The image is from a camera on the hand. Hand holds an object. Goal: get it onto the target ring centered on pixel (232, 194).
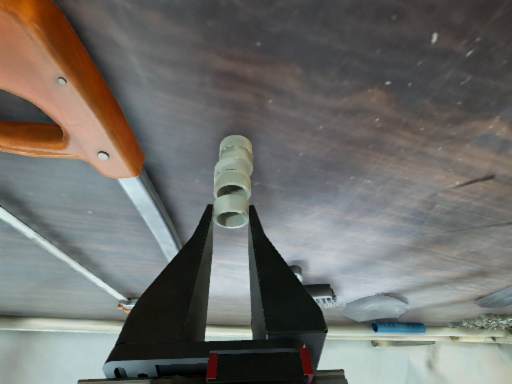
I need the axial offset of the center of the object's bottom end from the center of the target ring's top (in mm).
1.3 mm

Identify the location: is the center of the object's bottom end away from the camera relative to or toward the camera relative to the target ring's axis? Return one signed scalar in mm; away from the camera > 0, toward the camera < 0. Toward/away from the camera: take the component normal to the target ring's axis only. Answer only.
7.6

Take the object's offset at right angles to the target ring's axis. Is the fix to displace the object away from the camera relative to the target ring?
No

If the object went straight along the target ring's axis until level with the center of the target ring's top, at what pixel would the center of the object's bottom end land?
(231, 202)

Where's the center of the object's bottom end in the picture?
(231, 204)

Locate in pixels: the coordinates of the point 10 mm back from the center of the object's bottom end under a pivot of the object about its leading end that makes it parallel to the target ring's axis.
(231, 218)

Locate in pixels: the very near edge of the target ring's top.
(232, 182)
